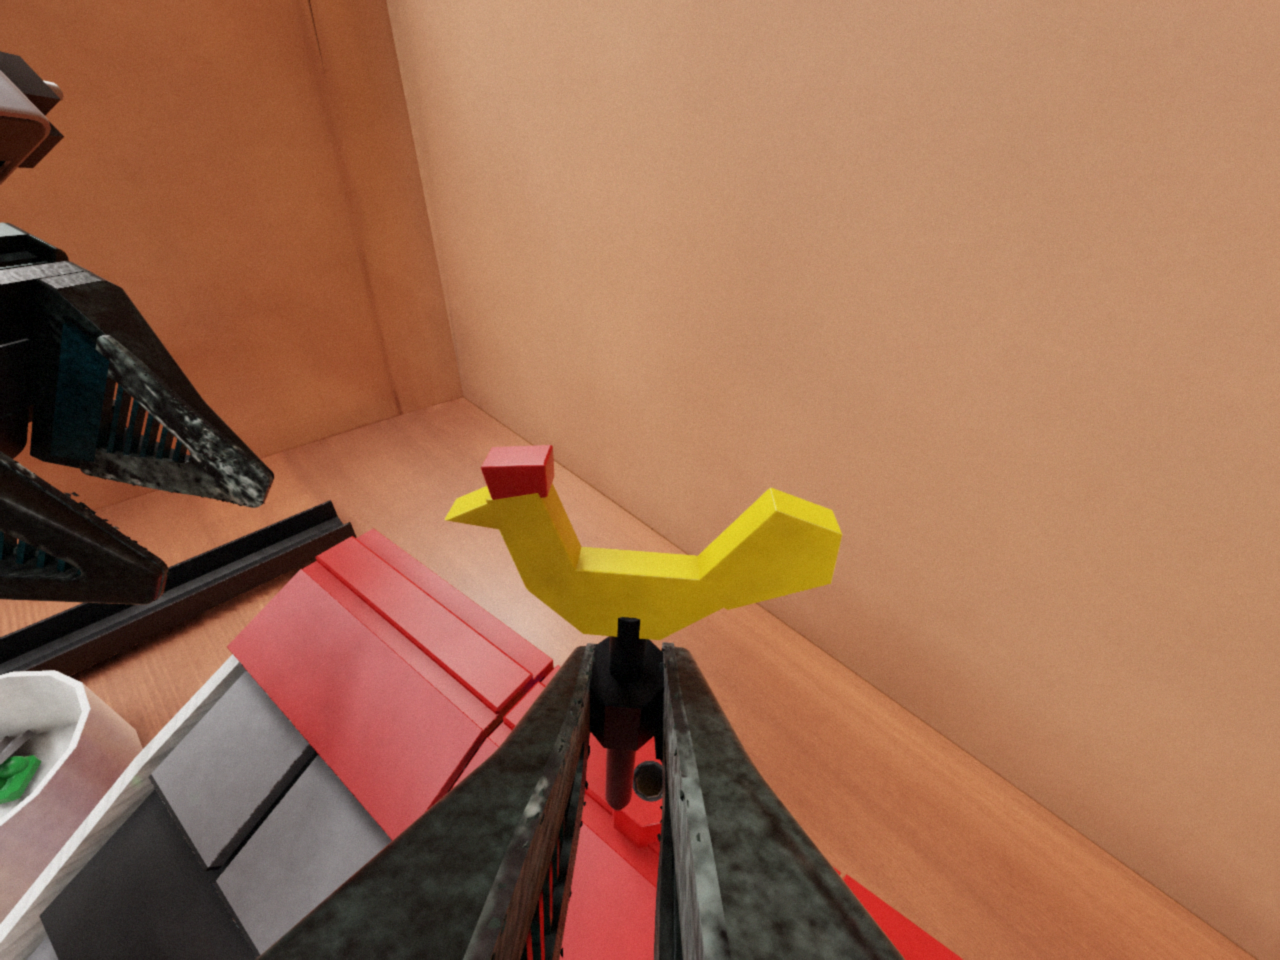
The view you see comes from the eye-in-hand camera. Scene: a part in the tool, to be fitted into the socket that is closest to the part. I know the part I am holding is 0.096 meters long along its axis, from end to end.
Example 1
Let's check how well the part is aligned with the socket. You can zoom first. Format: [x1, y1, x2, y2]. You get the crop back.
[470, 690, 740, 960]
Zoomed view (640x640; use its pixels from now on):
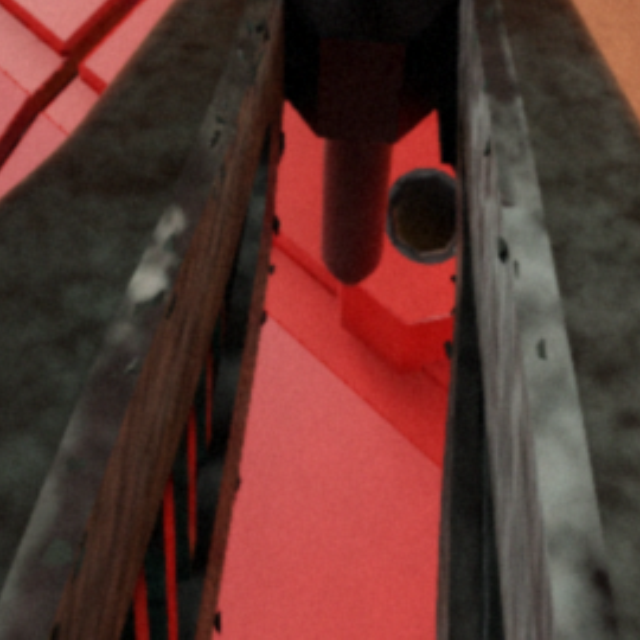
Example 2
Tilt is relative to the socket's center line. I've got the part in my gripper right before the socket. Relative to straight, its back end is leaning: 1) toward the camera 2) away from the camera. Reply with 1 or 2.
2
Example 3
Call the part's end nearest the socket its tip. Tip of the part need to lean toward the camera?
No
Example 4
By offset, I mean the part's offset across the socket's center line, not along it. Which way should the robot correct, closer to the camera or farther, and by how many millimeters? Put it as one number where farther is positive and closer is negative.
+16.9 mm
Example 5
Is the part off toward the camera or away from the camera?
toward the camera
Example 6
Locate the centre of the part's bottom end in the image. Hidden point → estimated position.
(350, 274)
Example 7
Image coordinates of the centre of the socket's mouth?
(427, 214)
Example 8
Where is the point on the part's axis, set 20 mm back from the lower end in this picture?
(356, 175)
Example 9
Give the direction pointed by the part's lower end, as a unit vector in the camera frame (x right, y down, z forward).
[-0.05, 0.81, 0.58]
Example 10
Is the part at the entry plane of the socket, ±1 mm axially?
No
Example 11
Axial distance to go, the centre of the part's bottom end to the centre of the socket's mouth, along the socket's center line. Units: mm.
25.9 mm
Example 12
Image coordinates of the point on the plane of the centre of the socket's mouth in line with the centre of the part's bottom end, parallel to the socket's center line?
(344, 367)
